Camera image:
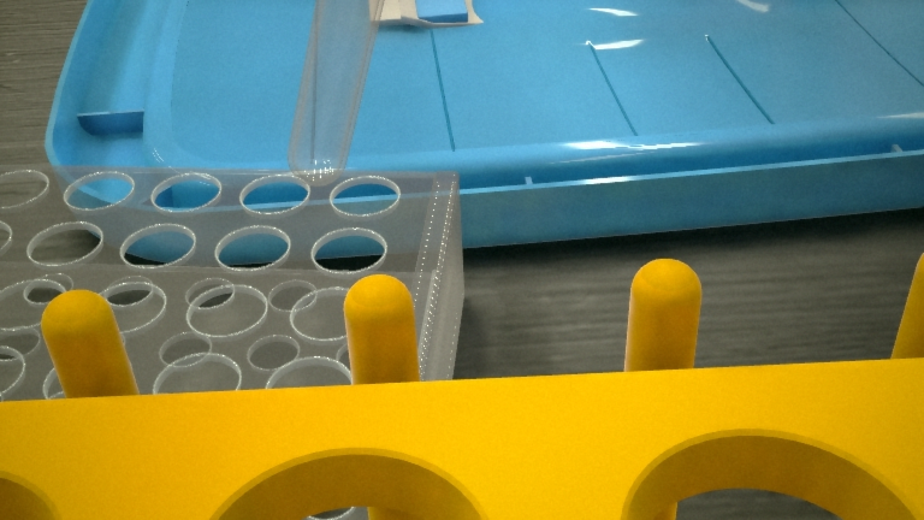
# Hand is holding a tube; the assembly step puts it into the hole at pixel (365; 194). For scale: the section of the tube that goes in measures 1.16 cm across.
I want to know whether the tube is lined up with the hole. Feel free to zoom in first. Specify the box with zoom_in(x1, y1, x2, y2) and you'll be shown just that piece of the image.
zoom_in(150, 0, 440, 290)
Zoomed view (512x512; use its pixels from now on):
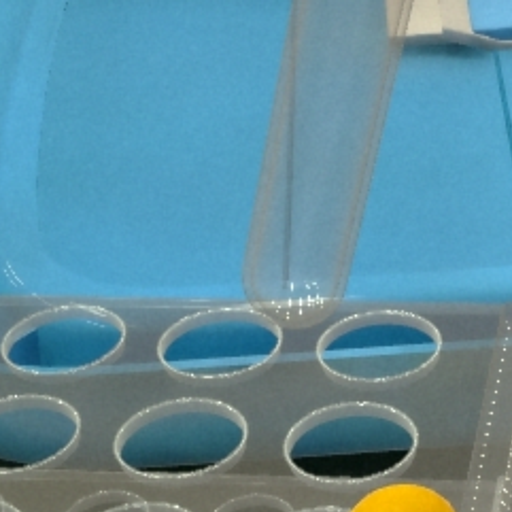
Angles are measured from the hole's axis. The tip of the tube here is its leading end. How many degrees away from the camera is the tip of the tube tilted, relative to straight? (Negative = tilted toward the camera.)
3°
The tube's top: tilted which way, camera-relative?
Toward the camera.
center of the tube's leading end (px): [285, 318]
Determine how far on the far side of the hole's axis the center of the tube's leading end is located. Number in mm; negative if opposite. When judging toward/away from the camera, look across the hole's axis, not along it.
-1.5
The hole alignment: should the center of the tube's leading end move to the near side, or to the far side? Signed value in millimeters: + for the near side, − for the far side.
-1.5
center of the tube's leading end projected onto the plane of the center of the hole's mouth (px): [292, 362]
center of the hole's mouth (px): [379, 344]
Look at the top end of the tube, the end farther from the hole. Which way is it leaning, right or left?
Right
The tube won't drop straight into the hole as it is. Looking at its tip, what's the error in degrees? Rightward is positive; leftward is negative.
-17°
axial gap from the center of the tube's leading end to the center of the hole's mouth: 5.9 mm
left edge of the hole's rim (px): [319, 351]
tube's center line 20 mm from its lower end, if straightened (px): [262, 161]
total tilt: 17°
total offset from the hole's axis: 10.3 mm
